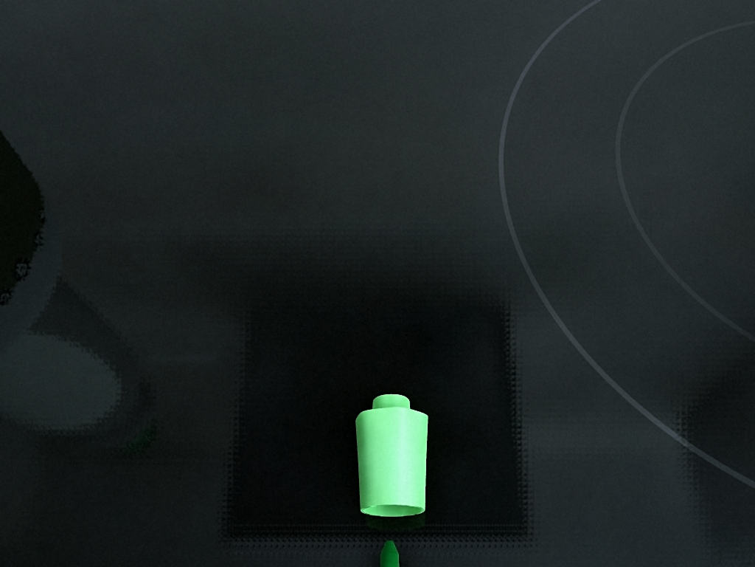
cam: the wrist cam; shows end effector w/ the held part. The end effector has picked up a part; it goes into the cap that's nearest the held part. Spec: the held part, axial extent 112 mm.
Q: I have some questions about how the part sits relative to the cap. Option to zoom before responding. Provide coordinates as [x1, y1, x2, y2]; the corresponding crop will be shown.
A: [330, 447, 450, 567]
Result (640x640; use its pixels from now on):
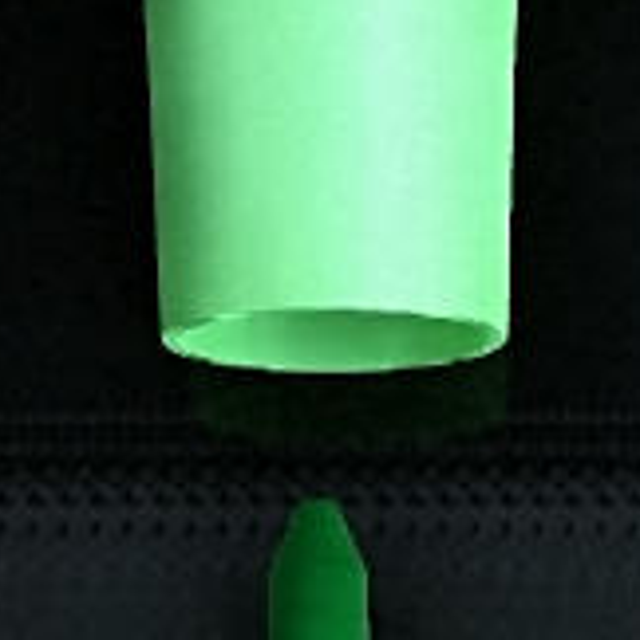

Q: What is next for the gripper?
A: It's lined up and straight, so slide it straight in.
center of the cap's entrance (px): (334, 341)
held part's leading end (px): (317, 501)
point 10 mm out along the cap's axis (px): (337, 578)
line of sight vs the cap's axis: 80°
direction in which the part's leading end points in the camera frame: [0.00, -0.86, 0.51]
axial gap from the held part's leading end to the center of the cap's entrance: 7 mm
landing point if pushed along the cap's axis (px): (316, 349)
